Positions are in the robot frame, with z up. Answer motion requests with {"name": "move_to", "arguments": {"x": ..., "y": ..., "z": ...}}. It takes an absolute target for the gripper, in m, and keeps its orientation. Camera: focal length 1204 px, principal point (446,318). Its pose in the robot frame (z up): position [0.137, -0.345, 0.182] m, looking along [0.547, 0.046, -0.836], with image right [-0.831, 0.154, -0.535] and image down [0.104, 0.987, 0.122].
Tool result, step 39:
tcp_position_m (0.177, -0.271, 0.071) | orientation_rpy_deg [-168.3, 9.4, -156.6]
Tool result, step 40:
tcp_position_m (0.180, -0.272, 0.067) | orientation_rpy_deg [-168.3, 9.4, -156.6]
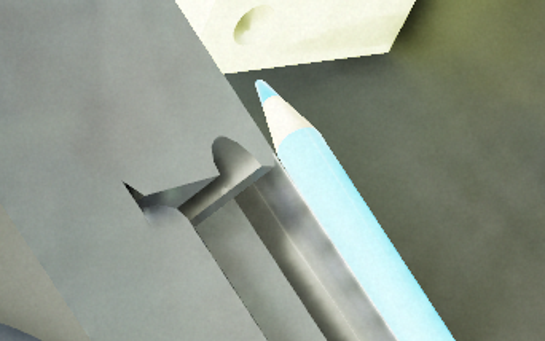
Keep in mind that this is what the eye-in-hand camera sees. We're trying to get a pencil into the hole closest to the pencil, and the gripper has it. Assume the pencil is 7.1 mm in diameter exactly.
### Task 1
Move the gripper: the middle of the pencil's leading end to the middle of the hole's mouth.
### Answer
{"name": "move_to", "arguments": {"x": 0.179, "y": -0.280, "z": 0.067}}

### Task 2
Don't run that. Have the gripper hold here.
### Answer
{"name": "move_to", "arguments": {"x": 0.180, "y": -0.272, "z": 0.067}}
